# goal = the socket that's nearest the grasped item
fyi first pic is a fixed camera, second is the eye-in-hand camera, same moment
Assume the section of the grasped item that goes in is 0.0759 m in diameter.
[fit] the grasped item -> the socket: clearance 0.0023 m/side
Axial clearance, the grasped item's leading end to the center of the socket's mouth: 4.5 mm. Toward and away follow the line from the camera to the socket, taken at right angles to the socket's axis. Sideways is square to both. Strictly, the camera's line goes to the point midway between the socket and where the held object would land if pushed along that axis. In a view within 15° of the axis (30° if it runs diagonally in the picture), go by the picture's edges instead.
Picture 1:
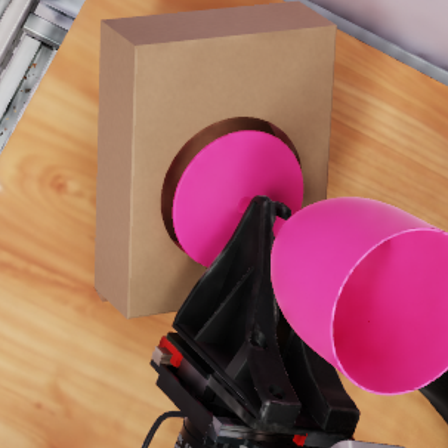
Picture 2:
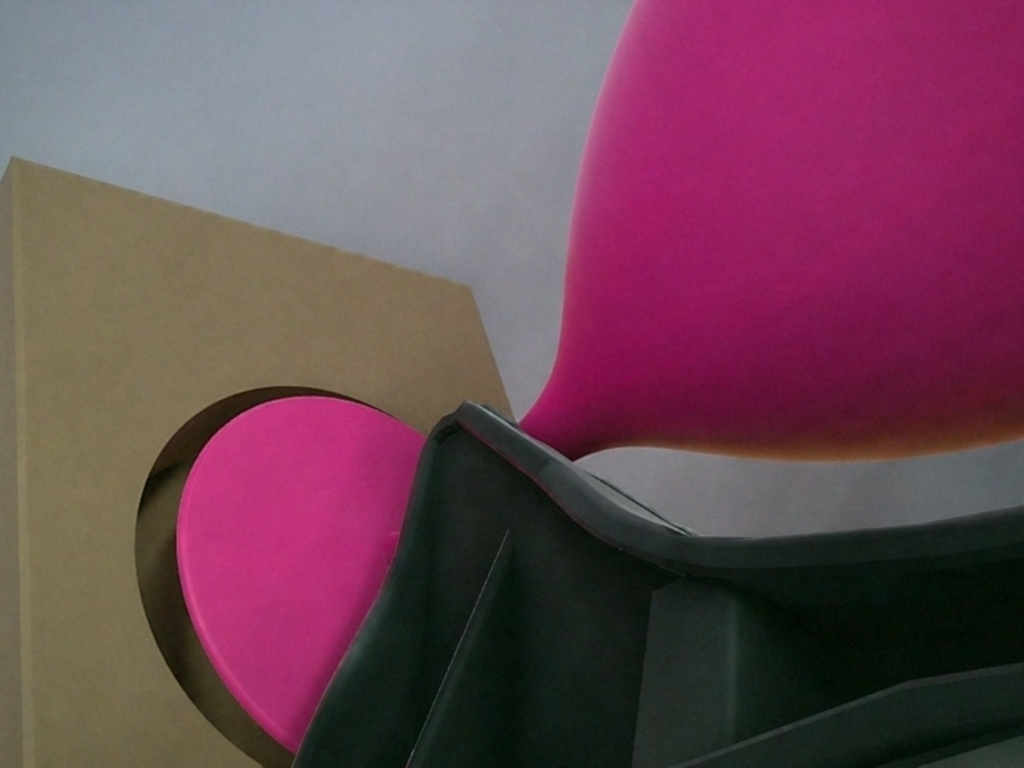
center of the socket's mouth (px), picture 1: (232, 190)
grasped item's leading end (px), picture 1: (237, 200)
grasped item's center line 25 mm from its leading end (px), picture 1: (261, 215)
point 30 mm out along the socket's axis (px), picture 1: (257, 211)
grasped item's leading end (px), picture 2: (377, 577)
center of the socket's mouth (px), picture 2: (355, 569)
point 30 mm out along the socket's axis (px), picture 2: (449, 488)
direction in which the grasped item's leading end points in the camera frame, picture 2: [-0.64, 0.57, 0.52]
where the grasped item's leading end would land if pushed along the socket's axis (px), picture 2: (364, 588)
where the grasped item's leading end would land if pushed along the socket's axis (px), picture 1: (233, 197)
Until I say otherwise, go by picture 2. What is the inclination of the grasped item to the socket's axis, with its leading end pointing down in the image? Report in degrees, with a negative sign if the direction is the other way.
0.0
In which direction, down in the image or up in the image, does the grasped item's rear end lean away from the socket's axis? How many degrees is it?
0.0 deg
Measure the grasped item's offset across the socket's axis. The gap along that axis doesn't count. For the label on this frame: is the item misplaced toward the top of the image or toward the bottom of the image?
Bottom
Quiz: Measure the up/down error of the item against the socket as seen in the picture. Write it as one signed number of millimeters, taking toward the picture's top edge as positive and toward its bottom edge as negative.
-3.7 mm
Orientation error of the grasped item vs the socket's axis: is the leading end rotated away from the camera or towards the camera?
towards
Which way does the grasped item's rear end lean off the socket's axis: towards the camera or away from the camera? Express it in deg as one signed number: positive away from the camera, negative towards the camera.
3.4
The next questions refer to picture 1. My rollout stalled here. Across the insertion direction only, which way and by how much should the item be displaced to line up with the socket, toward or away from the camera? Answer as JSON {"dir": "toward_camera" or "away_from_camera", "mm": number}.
{"dir": "toward_camera", "mm": 3.3}
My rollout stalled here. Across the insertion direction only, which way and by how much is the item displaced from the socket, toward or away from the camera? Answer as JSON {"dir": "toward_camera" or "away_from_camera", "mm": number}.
{"dir": "away_from_camera", "mm": 3.3}
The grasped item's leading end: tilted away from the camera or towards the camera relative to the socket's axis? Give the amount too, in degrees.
0.9 deg towards
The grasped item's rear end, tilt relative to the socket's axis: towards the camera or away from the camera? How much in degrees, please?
0.9 deg away
